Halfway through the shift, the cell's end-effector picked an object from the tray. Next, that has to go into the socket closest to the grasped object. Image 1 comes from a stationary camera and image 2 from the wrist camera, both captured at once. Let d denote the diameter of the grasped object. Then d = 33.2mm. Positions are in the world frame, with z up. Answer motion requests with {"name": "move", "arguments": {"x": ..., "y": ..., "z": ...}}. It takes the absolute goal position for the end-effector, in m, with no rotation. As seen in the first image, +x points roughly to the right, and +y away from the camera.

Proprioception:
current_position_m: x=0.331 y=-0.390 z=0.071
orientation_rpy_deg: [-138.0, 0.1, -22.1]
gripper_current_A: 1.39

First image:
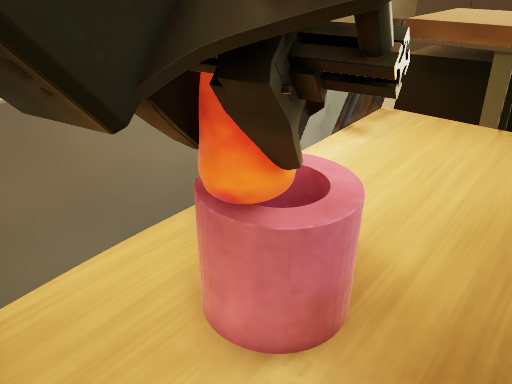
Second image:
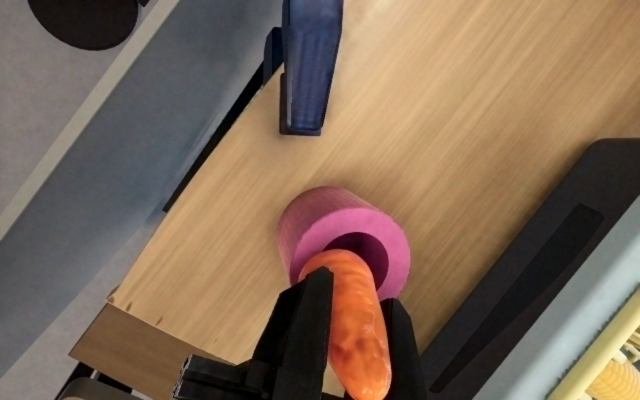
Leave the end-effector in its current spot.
{"name": "move", "arguments": {"x": 0.331, "y": -0.390, "z": 0.071}}

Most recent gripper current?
1.39 A
